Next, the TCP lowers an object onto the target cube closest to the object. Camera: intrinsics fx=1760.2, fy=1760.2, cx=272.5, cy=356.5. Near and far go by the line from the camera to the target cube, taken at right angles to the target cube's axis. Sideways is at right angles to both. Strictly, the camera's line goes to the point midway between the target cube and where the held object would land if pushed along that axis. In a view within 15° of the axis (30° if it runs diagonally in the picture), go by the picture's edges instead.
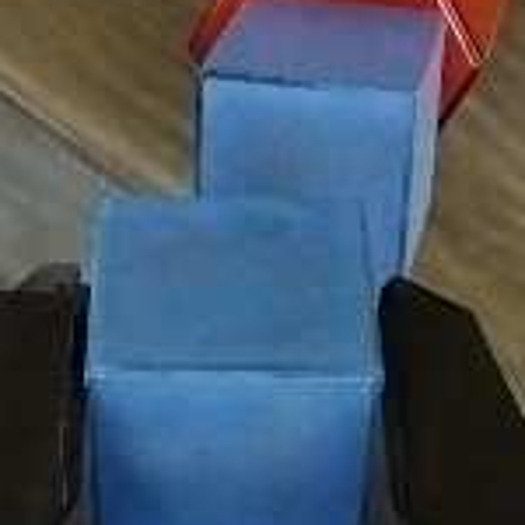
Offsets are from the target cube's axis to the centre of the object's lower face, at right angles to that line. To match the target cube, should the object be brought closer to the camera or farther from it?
Closer
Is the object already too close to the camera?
No
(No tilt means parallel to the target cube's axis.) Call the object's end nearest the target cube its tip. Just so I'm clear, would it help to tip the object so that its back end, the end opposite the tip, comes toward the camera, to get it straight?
Yes
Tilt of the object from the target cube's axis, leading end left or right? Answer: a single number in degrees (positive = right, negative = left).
-16
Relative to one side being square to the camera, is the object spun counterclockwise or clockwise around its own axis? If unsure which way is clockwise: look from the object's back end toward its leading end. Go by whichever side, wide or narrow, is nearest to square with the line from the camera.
Clockwise
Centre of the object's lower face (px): [229, 300]
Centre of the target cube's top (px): [300, 190]
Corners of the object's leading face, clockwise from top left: [97, 193], [365, 197], [348, 397], [104, 395]
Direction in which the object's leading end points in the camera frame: [-0.03, -0.65, 0.76]
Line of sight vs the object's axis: 39°
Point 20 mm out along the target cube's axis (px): [266, 263]
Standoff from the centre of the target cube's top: 27 mm
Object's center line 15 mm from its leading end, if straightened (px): [197, 367]
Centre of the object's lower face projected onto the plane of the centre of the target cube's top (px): [277, 200]
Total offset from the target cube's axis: 3 mm
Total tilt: 16°
